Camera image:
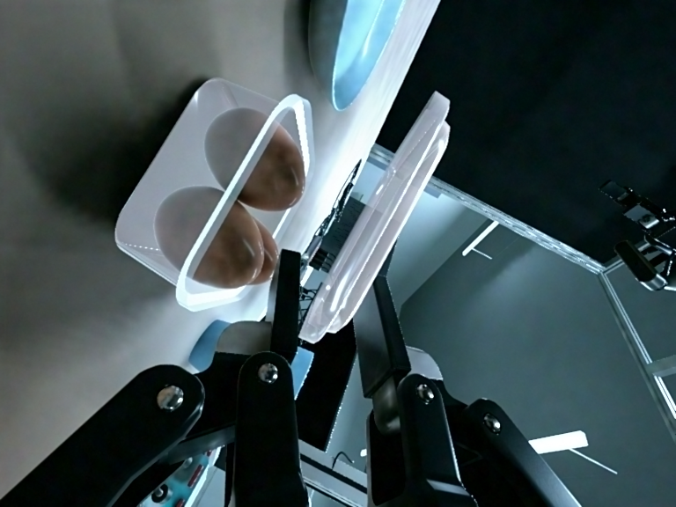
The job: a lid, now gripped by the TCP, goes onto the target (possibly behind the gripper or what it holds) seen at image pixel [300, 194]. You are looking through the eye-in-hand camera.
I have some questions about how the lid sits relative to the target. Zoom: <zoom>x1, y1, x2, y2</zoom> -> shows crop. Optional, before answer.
<zoom>140, 50, 540, 450</zoom>
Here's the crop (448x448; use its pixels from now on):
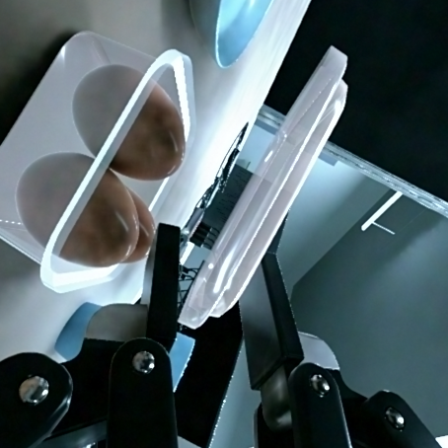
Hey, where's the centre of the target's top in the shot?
(180, 162)
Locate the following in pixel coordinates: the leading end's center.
(243, 196)
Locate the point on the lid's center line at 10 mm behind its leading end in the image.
(263, 207)
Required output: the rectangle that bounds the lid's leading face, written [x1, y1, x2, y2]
[168, 10, 352, 343]
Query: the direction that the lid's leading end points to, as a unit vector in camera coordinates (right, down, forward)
[-0.87, -0.48, -0.02]
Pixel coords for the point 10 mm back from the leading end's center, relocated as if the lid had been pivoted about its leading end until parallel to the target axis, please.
(264, 207)
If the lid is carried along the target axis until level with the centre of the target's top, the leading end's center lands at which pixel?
(179, 162)
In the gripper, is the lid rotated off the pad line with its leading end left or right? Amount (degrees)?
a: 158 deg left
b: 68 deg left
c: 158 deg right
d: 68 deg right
b
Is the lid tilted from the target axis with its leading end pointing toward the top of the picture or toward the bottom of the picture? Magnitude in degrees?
up, 1 deg
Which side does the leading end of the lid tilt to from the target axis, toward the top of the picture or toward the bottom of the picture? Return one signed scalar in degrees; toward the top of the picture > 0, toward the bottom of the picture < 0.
1
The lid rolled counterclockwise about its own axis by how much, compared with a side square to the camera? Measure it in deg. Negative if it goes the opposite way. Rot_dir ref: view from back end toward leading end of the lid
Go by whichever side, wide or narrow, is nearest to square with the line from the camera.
-8
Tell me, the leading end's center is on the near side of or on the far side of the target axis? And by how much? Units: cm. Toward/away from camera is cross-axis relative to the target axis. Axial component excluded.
near side, 0.20 cm
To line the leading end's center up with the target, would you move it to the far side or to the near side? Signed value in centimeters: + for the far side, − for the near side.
0.20
